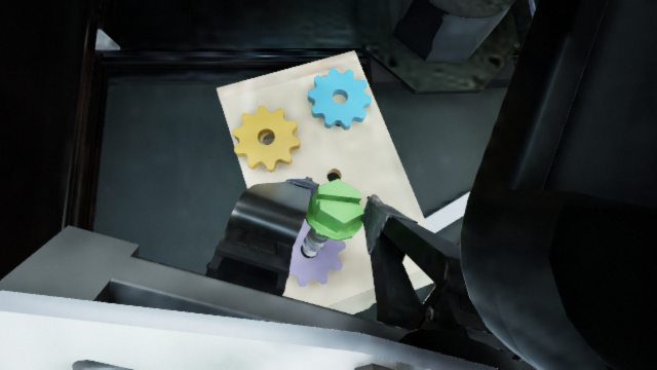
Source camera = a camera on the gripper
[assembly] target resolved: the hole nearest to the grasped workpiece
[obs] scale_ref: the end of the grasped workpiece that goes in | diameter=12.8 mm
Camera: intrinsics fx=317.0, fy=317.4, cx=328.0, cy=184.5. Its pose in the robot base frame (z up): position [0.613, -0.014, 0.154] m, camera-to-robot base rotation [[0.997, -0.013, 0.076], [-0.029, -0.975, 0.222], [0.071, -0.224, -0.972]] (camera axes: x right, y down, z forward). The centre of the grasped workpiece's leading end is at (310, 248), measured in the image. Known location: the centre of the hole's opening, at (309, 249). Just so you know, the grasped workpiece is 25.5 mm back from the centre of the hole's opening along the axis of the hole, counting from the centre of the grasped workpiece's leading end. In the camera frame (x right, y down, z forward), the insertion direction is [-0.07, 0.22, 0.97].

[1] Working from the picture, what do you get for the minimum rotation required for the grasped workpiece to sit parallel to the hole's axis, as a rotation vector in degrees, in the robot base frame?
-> [23, -16, 0]
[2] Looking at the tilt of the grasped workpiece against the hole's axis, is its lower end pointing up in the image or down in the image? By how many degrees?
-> 23° down
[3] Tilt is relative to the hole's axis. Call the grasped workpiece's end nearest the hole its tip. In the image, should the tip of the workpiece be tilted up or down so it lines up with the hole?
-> up
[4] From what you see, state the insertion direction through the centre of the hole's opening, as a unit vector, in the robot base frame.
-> [0.00, 0.00, -1.00]
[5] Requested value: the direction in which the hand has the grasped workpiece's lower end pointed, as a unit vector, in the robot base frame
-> [-0.27, -0.38, -0.88]
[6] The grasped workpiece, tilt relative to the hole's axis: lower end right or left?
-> left
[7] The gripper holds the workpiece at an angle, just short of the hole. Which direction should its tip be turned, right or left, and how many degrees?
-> Right, 15 degrees
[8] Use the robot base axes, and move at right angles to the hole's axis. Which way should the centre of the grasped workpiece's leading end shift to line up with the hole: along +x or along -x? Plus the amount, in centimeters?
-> 0.0 cm
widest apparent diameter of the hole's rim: 19 px
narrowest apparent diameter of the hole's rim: 18 px
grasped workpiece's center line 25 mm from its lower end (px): (321, 231)
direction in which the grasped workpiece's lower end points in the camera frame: [-0.32, 0.57, 0.75]
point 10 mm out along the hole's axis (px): (309, 248)
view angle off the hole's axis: 2°
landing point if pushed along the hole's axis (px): (309, 249)
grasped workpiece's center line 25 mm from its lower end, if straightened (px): (310, 247)
